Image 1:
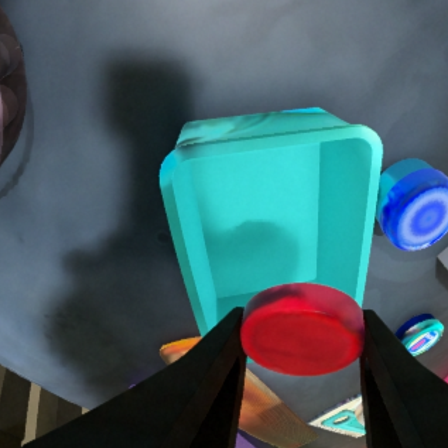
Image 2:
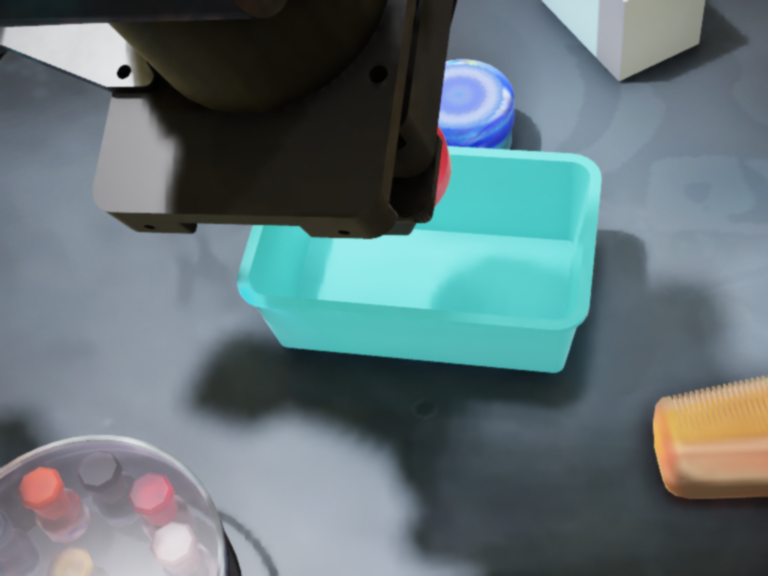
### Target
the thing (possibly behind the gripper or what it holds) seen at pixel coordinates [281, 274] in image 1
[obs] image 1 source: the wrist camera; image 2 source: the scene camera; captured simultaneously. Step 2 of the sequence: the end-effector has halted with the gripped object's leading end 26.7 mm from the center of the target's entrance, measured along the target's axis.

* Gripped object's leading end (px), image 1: x=303, y=321
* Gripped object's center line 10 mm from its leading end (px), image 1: x=302, y=348
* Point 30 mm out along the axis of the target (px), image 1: x=307, y=341
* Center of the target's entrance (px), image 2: x=421, y=227
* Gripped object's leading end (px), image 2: x=391, y=170
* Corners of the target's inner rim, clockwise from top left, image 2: x=287, y=145, x=592, y=163, x=575, y=322, x=243, y=293
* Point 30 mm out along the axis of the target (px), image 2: x=412, y=163
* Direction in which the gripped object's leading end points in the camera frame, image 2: [0.17, 0.28, 0.94]
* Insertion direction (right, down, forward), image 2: [0.11, 0.58, 0.81]
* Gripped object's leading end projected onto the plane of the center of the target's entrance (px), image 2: x=401, y=226
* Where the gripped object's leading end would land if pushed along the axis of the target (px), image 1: x=280, y=262
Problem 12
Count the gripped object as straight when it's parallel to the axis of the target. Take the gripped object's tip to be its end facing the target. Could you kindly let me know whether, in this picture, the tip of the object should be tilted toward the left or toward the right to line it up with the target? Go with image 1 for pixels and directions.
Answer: The tip should be tilted toward the left.
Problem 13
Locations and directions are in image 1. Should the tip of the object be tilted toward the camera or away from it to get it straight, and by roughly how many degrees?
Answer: Toward the camera, 4°
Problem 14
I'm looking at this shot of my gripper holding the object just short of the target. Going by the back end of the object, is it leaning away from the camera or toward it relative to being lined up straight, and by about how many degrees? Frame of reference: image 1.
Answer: Toward the camera, 4°
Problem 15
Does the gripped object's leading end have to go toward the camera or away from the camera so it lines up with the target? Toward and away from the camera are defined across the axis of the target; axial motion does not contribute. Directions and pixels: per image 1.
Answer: Away
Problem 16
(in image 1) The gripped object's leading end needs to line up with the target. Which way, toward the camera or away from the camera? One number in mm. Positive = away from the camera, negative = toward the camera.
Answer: 6
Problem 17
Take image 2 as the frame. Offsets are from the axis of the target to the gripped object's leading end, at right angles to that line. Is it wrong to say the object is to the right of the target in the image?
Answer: Yes
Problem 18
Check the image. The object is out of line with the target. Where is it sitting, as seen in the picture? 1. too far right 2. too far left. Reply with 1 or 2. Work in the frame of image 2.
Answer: 2
